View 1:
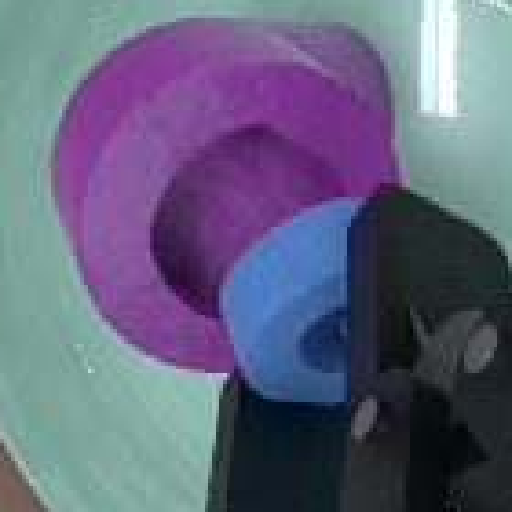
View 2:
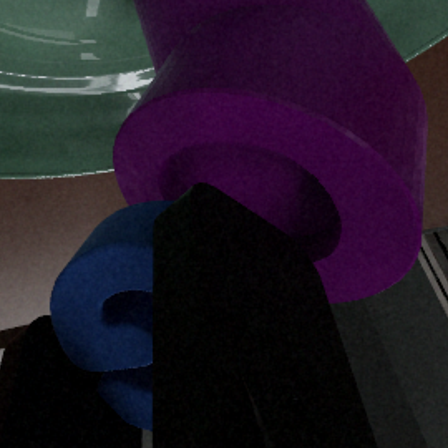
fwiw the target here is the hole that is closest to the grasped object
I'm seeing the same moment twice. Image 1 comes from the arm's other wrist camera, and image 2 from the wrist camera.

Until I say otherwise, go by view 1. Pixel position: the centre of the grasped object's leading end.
(321, 276)
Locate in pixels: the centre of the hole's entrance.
(248, 228)
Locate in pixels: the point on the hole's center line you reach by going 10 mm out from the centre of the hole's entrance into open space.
(268, 254)
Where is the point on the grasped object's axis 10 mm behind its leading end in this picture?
(343, 329)
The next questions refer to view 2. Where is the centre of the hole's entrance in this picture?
(245, 210)
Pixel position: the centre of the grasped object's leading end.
(179, 291)
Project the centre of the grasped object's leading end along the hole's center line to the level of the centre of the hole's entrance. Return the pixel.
(218, 198)
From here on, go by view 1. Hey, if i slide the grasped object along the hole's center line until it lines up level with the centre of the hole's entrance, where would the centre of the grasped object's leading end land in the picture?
(279, 224)
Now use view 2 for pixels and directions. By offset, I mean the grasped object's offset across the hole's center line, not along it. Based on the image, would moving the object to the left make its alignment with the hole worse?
Yes
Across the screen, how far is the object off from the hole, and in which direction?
5.2 mm to the left
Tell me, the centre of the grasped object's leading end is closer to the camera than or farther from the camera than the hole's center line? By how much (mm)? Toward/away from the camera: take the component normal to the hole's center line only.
0.3 mm closer
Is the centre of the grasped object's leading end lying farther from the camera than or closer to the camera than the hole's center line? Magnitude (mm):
0.3 mm closer
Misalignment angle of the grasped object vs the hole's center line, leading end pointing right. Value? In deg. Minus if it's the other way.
-2
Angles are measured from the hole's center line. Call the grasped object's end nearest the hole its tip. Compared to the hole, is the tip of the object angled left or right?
Left.
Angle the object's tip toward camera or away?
toward
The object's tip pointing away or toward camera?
away
